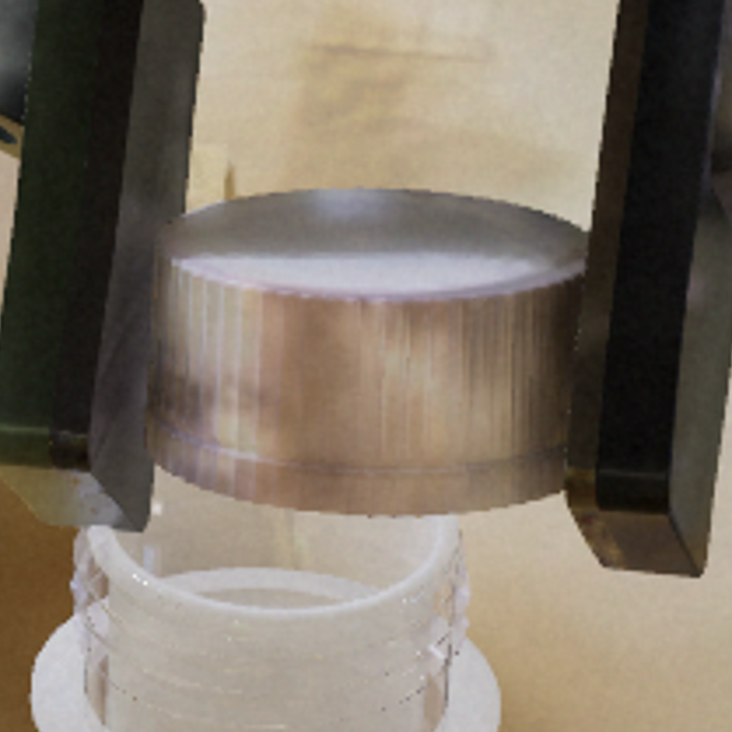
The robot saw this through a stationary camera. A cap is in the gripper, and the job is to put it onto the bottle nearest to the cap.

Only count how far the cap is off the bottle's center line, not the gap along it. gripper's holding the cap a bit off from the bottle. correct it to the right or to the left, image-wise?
to the left
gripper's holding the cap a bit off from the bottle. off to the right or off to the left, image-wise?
to the right
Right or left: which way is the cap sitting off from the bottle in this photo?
right
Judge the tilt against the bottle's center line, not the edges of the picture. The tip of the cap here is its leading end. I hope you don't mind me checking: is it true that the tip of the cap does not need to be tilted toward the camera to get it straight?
Yes
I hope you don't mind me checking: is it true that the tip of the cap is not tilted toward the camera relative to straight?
No
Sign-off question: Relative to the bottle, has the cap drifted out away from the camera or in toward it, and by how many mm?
In toward the camera, 2 mm
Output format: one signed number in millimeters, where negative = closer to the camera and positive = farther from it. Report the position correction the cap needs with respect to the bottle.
2
